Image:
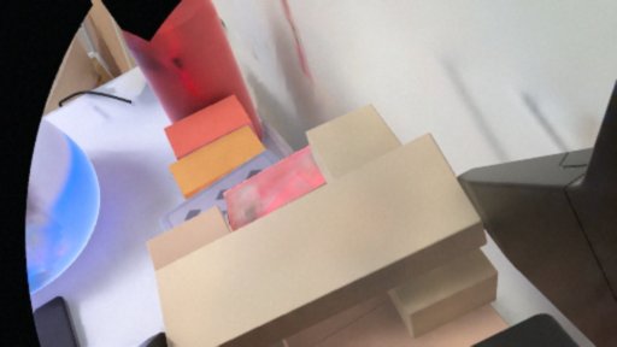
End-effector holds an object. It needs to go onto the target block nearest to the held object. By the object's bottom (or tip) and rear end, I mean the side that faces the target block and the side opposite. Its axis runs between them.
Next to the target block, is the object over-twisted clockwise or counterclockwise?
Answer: clockwise
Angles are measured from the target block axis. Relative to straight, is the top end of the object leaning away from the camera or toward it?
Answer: It leans 9.7 degrees toward the camera.
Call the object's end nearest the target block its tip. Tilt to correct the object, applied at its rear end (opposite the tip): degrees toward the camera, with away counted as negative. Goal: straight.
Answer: -9.7°
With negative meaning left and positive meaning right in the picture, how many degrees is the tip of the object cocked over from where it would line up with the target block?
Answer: 11.7°
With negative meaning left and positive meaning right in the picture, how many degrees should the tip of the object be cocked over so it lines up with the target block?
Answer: -11.7°
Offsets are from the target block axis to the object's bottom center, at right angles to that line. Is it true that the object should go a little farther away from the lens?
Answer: Yes
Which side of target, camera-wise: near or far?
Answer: Near.
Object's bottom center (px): (323, 267)
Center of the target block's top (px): (326, 291)
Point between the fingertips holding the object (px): (310, 281)
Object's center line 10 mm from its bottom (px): (309, 254)
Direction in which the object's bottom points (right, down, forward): [0.36, 0.44, 0.82]
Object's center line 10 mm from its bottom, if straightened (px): (314, 245)
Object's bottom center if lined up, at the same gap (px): (306, 245)
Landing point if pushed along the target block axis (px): (341, 312)
